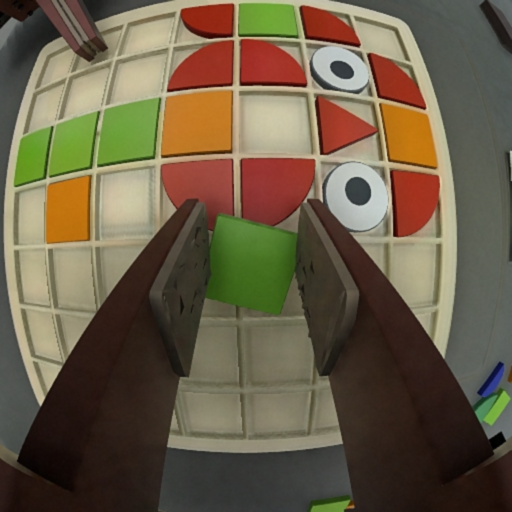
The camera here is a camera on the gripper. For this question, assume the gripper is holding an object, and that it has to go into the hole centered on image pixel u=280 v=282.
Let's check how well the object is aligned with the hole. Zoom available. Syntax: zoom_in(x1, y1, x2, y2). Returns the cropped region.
zoom_in(120, 130, 360, 370)
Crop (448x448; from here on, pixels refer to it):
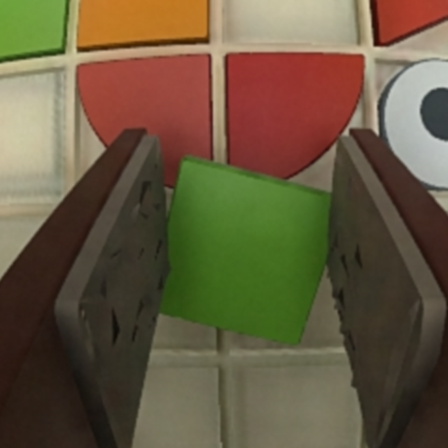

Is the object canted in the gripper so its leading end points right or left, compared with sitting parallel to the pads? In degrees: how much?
0°

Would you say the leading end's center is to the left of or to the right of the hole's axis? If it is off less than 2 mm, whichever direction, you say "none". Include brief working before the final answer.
Leading end at (243, 250), hole at (298, 284)
Gap along the axis ≈ 6.7 mm
Pushed straight in, it lands at (243, 246)
Its miss has a component of 55.5 px left
Scale that way ≈ 5.52 px/mm
Offset = 55.5 / 5.52 = 10.1 mm
=> left

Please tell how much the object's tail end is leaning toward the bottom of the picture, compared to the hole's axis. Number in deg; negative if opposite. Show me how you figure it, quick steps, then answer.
Leading end at (243, 250)
10 mm back along its center line: (243, 269)
If it were straight, that would be at (243, 256)
The difference has a component of 13.2 px toward the bottom of the picture
At about 6.85 px/mm, that's 13.2 / 6.85 = 1.9 mm
Its tail end leans asin(1.9 / 10) = 11° that way, so its leading end points toward the top of the picture
=> 11

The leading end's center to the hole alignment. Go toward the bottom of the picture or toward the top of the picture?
down

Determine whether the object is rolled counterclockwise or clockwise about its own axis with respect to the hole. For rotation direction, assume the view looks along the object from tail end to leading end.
clockwise

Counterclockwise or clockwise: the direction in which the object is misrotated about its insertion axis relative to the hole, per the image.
clockwise

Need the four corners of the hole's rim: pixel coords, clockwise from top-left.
(225, 211), (369, 210), (366, 351), (228, 356)

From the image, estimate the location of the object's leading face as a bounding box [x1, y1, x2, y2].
[152, 154, 340, 335]

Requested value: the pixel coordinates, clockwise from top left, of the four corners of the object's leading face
(185, 154), (340, 195), (296, 335), (152, 301)

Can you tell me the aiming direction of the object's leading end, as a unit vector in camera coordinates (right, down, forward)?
[-0.02, -0.25, 0.97]

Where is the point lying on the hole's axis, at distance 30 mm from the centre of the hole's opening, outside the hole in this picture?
(326, 326)
